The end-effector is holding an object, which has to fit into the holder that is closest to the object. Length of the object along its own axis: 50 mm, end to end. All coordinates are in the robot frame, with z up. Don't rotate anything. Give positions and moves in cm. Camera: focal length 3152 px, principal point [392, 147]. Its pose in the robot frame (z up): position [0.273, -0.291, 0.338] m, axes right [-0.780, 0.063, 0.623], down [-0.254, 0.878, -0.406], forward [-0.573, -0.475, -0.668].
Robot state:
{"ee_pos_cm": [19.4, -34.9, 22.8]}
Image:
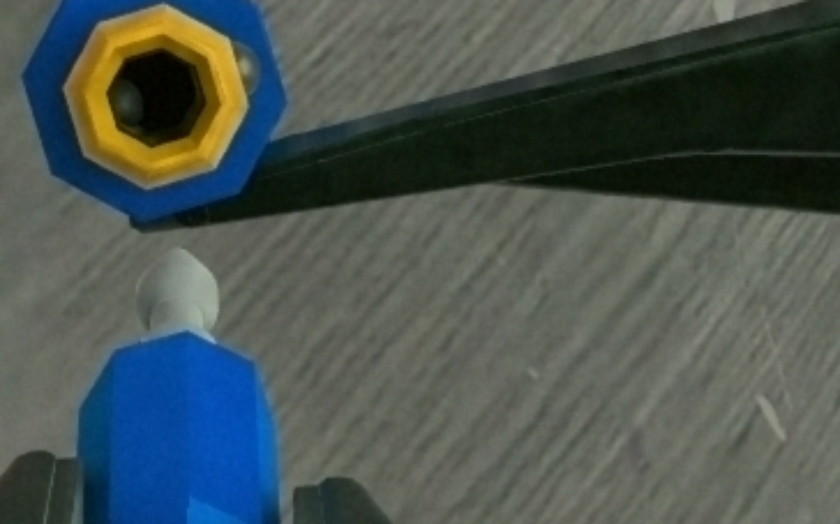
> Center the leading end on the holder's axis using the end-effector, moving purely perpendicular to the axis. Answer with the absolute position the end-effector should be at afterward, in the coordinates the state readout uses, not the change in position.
[19.7, -35.5, 23.0]
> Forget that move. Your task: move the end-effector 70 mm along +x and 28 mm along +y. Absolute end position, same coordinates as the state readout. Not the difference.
[26.4, -32.1, 22.8]
